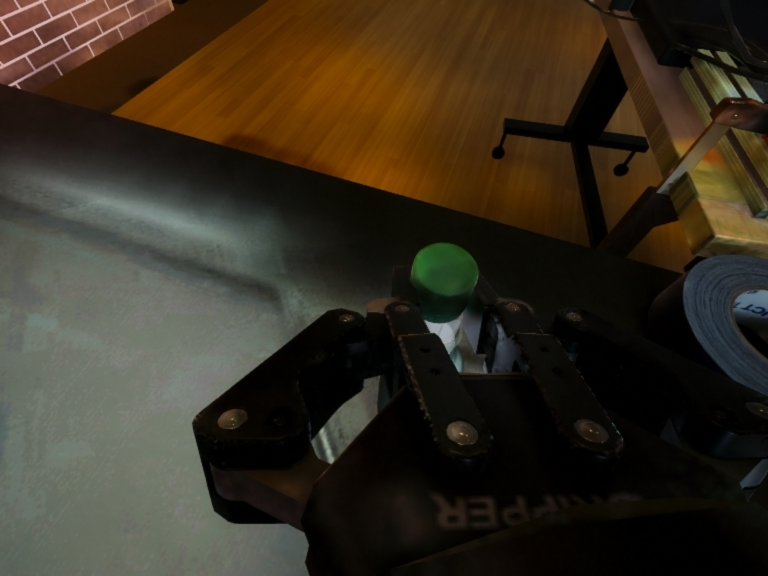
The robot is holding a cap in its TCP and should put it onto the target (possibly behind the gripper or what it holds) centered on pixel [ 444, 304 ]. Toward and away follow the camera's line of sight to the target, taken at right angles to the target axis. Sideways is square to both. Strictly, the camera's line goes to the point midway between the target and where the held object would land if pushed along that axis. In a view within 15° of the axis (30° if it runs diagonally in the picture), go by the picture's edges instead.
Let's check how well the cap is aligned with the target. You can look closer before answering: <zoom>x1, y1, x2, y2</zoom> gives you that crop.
<zoom>360, 250, 480, 370</zoom>
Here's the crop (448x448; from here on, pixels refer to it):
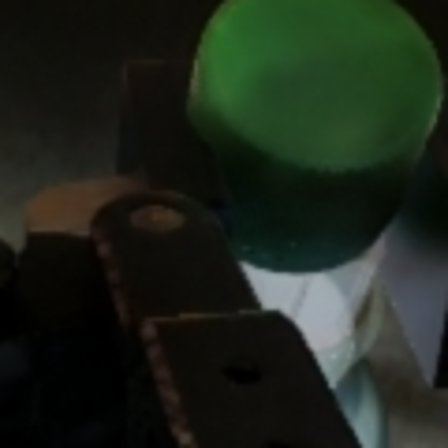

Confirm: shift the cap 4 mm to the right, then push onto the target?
Yes. It's already straight, so go ahead.

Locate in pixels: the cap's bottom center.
(286, 178)

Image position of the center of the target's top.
(314, 203)

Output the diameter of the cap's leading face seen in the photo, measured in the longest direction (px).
219 px

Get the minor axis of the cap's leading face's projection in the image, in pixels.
183 px

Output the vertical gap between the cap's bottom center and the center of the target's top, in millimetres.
3 mm

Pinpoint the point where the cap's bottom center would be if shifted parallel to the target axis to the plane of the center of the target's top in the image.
(281, 192)

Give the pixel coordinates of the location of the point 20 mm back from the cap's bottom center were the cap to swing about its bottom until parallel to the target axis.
(319, 76)

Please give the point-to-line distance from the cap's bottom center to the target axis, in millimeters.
4 mm
